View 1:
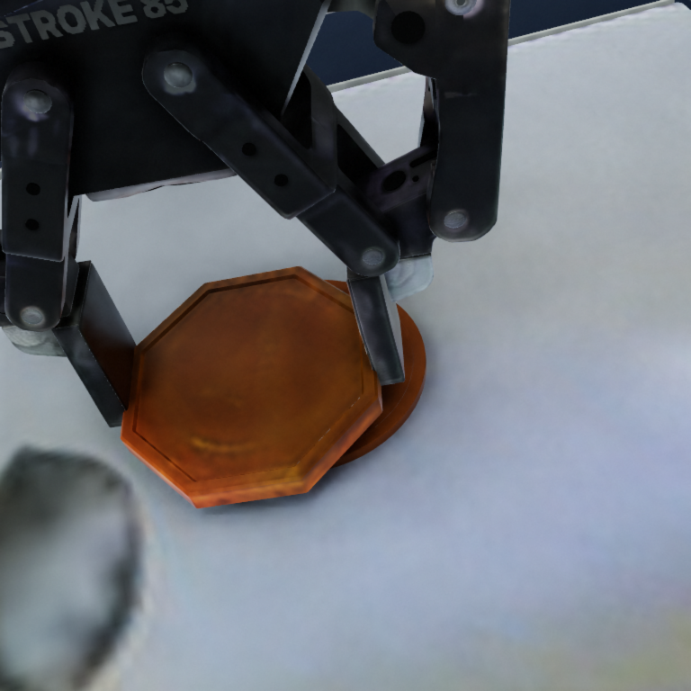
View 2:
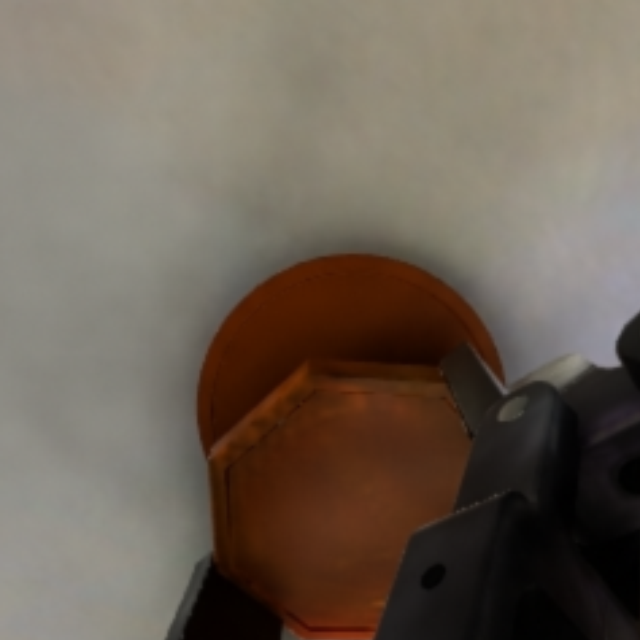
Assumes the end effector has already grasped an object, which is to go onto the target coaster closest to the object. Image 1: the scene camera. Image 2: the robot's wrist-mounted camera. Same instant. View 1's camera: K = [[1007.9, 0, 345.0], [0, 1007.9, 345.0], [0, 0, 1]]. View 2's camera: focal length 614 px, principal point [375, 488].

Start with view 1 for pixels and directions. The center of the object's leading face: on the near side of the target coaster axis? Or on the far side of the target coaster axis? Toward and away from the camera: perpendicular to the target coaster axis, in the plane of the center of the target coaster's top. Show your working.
View 1: leading end at [255, 388], target coaster at [298, 364]
View 2: leading end at [367, 507], target coaster at [353, 419]
Let g be the gap along the axis, d the offset away from view 1's camera, and s the offset to the right in view 1
s ≈ -12.2 mm
In view 1 it looks -3.2 mm out along the axis: 0.69 g + 0.72 d + 0.02 s = -3.2
In view 2 it looks 18.8 mm out along the axis: 0.29 g - 0.66 d - 0.69 s = 18.8
Solving: g = 8.3 mm, d = -12.1 mm
Answer: Near side
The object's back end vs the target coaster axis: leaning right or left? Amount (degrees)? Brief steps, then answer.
Leading end at [255, 388]
10 mm back along its center line: [244, 365]
If it were straight, that would be at [247, 361]
The difference has a component of 3.8 px left
At about 4.16 px/mm, that's 3.8 / 4.16 = 0.9 mm
Its back end leans asin(0.9 / 10) = 5° that way, so its leading end points right
Answer: 5° left
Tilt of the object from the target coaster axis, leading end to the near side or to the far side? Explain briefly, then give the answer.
If it were straight, the object would be seen about 43° from end-on
It's seen about 39° from end-on
Its back end leans 43 - 39 = 4° to the near side, so its leading end points to the far side
Answer: Far side
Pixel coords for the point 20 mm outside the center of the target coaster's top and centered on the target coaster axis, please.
[285, 310]
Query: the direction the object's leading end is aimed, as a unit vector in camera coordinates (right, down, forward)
[0.20, 0.60, 0.78]
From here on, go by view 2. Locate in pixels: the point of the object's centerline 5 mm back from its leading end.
[368, 520]
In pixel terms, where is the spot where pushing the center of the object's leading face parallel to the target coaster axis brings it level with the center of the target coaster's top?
[364, 491]
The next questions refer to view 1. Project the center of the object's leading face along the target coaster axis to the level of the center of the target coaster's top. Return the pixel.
[262, 409]
